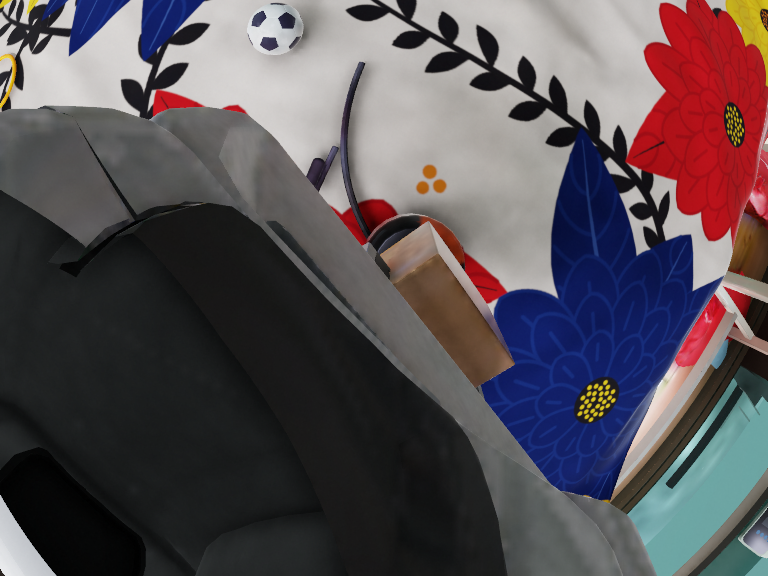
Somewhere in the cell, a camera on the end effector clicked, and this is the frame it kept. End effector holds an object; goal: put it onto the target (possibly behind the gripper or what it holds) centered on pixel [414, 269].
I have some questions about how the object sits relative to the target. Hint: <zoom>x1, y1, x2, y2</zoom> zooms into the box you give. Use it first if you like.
<zoom>320, 130, 590, 400</zoom>
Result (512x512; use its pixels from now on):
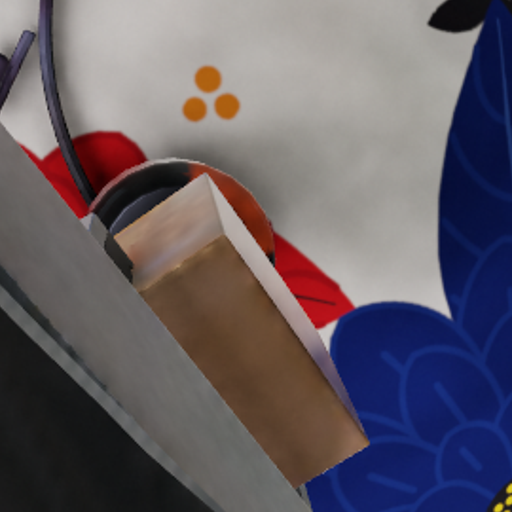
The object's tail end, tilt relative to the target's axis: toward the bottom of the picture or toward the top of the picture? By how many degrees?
8° down
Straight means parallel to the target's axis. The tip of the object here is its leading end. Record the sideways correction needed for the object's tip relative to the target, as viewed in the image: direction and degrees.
Left, 5°
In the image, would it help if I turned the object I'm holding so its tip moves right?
No
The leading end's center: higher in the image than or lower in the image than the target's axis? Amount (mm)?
11.1 mm lower
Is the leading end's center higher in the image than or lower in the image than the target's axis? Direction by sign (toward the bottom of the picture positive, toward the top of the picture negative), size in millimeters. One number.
11.1
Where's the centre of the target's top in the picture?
(178, 265)
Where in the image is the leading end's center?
(179, 314)
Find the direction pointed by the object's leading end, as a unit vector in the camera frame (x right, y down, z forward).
[0.05, -0.38, 0.93]
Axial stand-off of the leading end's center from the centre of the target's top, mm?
Hard to tell when looking along the axis: roughly 3 to 25 mm. A side view would settle it.
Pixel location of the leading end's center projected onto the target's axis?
(185, 276)
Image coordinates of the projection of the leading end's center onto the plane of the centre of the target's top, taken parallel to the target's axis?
(173, 300)
